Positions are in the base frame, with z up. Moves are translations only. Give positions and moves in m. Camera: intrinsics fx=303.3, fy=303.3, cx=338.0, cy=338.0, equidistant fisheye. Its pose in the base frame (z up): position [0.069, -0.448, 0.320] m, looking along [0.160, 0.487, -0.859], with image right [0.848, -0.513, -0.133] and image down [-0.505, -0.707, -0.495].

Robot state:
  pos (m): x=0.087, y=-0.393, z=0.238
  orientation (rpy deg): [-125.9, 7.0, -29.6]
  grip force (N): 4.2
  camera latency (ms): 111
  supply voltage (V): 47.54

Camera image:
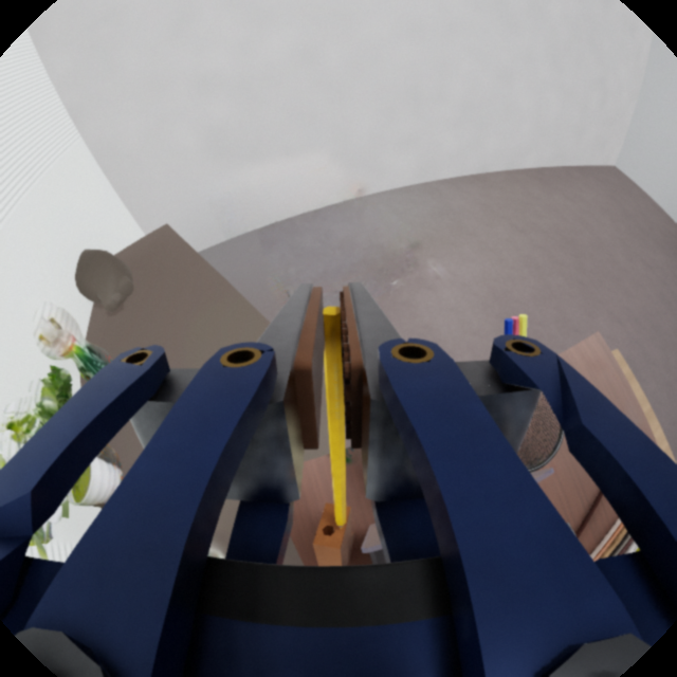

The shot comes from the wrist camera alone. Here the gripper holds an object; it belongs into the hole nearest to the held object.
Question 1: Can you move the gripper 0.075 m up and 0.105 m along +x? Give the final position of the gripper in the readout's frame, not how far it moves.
x=0.192, y=-0.393, z=0.313

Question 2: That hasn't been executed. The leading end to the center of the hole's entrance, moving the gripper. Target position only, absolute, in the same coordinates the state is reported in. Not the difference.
x=0.078, y=-0.390, z=0.238

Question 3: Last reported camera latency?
111 ms
